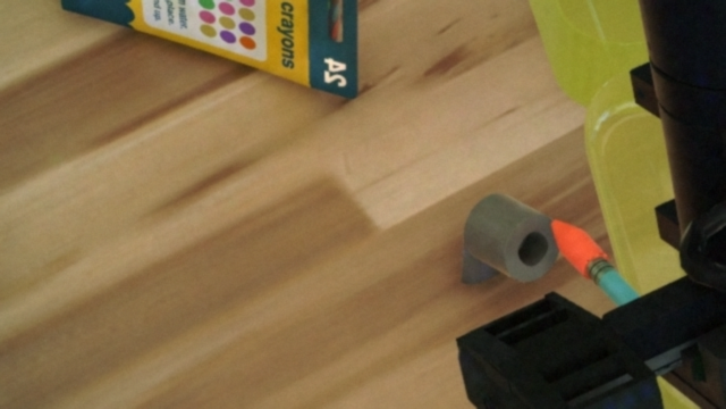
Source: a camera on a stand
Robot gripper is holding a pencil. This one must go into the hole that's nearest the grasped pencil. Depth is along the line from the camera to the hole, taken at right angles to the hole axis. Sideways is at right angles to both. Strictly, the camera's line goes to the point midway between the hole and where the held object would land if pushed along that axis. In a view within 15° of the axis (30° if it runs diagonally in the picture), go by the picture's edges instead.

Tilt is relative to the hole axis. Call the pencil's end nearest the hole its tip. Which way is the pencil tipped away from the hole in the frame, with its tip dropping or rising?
rising
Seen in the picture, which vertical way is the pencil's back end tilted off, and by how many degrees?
Down, 14°
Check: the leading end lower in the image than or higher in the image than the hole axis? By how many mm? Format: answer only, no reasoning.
Higher, 10.0 mm
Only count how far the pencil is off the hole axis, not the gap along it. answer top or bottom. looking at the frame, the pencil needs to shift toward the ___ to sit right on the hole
bottom
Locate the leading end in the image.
[559, 227]
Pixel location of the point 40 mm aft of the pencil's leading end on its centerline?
[624, 296]
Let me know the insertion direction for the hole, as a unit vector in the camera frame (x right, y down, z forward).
[-0.55, -0.32, 0.77]
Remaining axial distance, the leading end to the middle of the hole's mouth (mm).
6.3 mm
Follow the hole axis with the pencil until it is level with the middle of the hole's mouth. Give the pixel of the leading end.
[547, 221]
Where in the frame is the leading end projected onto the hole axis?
[545, 255]
